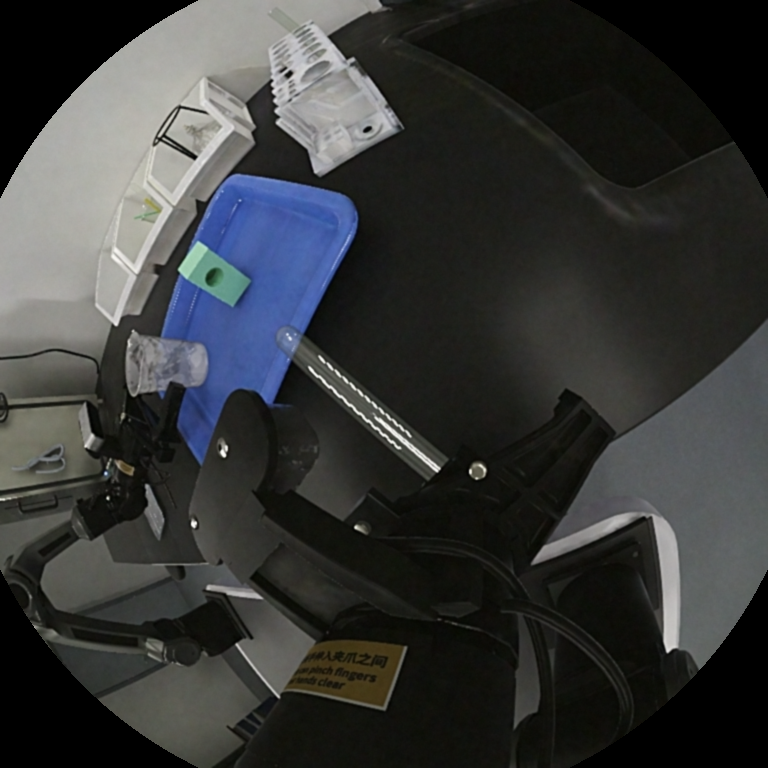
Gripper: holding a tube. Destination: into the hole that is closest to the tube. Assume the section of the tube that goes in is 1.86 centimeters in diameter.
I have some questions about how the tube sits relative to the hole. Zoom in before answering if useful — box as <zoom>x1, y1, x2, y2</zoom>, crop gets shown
<zoom>120, 160, 350, 390</zoom>
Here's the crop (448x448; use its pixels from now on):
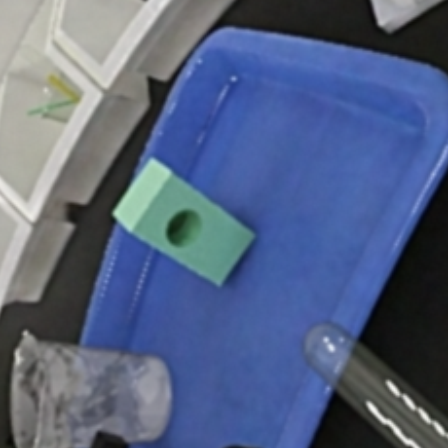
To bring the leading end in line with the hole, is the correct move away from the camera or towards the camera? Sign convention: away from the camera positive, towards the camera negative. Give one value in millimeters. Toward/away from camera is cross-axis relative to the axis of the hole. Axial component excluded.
12.4
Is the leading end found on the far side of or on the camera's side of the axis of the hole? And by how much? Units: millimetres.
12.4 mm to the camera's side
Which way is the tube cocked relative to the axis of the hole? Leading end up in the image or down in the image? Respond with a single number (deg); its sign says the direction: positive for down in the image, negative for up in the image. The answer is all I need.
-2.8
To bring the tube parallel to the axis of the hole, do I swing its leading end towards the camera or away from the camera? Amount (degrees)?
10.2° away
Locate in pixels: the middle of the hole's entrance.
(184, 228)
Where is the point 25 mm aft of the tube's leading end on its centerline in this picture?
(355, 373)
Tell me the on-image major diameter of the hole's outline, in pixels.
41
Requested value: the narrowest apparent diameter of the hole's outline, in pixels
32
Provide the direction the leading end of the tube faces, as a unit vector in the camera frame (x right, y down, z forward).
[-0.75, -0.63, 0.18]
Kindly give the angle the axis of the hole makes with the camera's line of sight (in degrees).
31.0
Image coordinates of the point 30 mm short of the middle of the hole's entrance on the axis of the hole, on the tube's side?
(206, 247)
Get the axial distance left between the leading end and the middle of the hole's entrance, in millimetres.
139.4
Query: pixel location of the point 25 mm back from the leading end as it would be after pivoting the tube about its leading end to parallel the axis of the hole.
(352, 366)
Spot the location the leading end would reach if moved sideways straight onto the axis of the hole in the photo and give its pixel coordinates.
(327, 347)
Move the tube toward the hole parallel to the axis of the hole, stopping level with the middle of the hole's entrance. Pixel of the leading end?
(170, 215)
